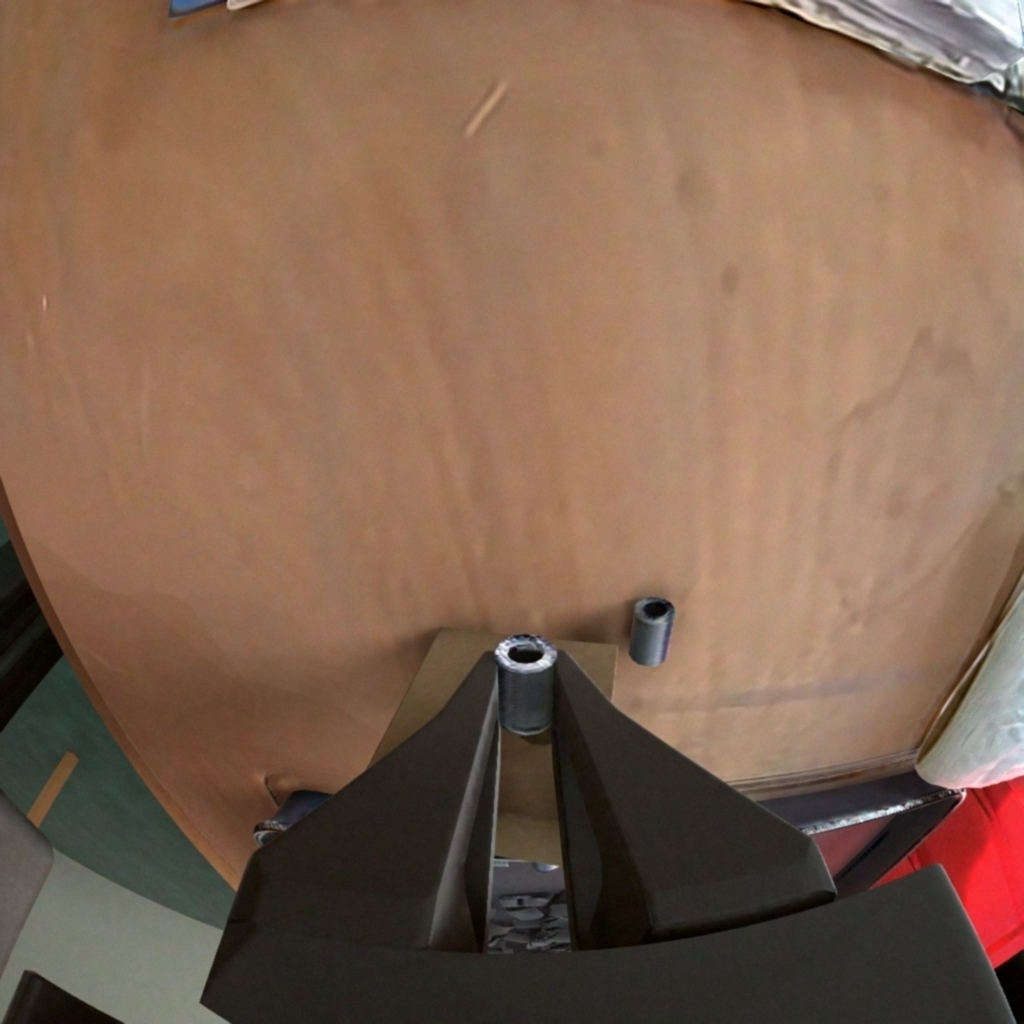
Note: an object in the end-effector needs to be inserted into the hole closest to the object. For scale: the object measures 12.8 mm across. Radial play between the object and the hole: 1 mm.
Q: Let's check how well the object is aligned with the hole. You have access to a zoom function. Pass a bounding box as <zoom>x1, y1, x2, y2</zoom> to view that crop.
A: <zoom>400, 620, 670, 890</zoom>
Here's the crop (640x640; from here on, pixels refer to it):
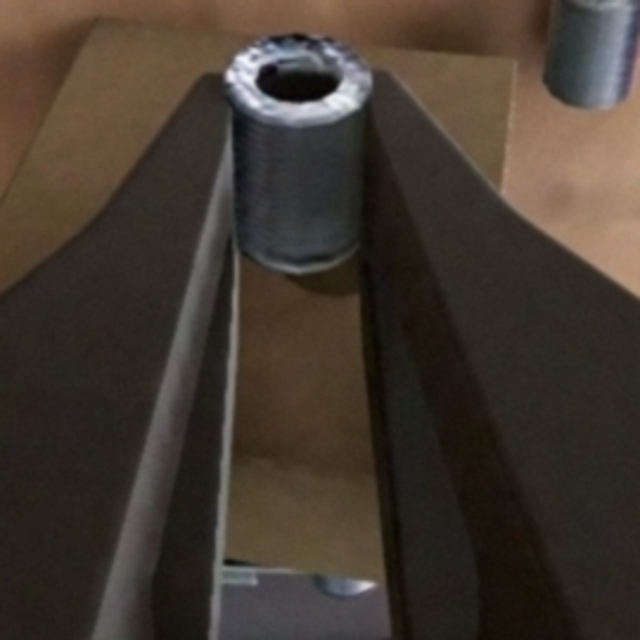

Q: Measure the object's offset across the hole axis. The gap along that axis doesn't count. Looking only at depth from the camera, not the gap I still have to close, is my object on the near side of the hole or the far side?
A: It's on the near side.

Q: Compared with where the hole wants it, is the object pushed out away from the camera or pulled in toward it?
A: Pulled in

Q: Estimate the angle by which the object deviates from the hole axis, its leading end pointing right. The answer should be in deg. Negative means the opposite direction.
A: -2

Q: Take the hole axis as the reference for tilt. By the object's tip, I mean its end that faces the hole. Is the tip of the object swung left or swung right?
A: It's swung left.

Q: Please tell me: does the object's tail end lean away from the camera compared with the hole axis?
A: Yes

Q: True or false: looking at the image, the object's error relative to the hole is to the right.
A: False

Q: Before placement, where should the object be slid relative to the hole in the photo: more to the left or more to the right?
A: It should be slid more to the right.
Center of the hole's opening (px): (338, 243)
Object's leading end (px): (297, 227)
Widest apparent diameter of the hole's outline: 135 px
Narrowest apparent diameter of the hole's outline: 101 px
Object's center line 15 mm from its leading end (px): (297, 106)
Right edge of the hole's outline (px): (406, 239)
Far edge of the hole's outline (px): (336, 193)
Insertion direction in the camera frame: [0.05, 0.89, 0.46]
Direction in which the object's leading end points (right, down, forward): [0.02, 0.92, 0.39]
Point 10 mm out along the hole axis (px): (337, 182)
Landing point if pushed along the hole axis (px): (303, 326)
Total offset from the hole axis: 0.0118 m
